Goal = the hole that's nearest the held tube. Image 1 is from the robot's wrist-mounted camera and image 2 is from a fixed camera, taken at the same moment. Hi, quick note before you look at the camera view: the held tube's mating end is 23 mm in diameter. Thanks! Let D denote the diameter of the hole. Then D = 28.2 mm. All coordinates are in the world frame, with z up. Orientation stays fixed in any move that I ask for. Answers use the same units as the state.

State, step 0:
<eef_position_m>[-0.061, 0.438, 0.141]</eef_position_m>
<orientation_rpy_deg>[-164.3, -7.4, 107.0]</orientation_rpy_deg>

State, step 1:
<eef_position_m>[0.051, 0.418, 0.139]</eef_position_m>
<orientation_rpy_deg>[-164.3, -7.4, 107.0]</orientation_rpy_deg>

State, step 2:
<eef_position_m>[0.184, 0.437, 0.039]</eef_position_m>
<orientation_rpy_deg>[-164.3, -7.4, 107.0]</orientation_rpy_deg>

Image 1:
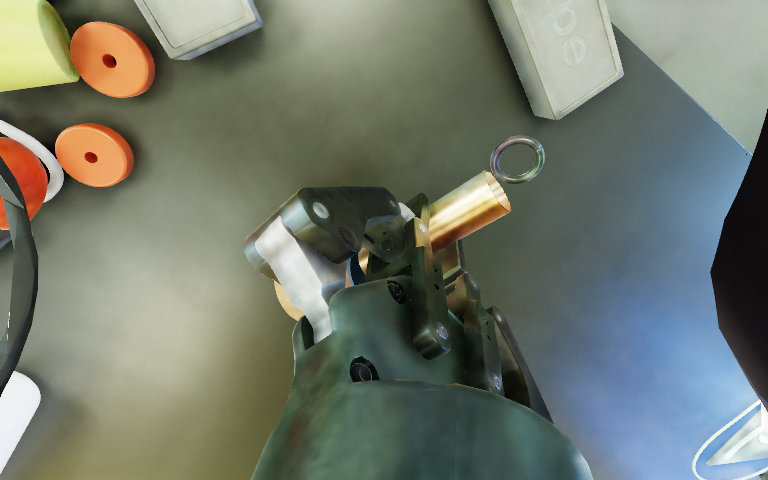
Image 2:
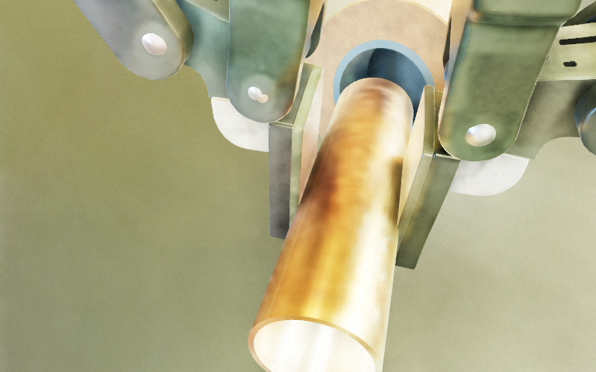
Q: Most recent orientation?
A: [-164.3, -7.4, 107.0]
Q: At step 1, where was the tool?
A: [0.051, 0.418, 0.139]
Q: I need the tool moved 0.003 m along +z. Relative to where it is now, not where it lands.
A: [0.000, 0.000, 0.003]
